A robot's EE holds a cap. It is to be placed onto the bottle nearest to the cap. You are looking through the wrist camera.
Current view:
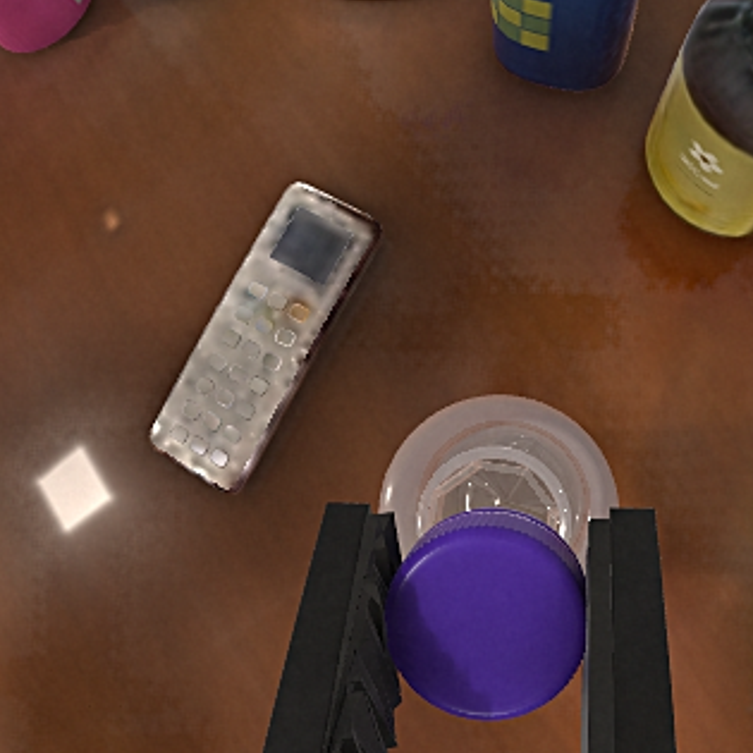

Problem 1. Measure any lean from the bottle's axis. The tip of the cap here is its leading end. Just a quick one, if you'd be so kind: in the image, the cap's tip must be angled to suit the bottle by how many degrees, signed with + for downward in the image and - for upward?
+9.0°
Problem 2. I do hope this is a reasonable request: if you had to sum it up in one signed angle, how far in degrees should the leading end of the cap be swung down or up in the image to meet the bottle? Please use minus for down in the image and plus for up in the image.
-9.0°
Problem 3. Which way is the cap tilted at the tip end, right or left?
Right
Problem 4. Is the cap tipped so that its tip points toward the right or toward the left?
Its tip points toward the right.
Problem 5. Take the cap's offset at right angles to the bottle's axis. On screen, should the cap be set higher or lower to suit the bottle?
higher
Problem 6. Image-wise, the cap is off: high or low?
Low
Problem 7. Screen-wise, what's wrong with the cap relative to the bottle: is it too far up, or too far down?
It's too far down on the screen.
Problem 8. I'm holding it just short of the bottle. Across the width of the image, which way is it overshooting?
To the right.
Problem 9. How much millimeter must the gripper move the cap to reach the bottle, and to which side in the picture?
1.0 mm to the left
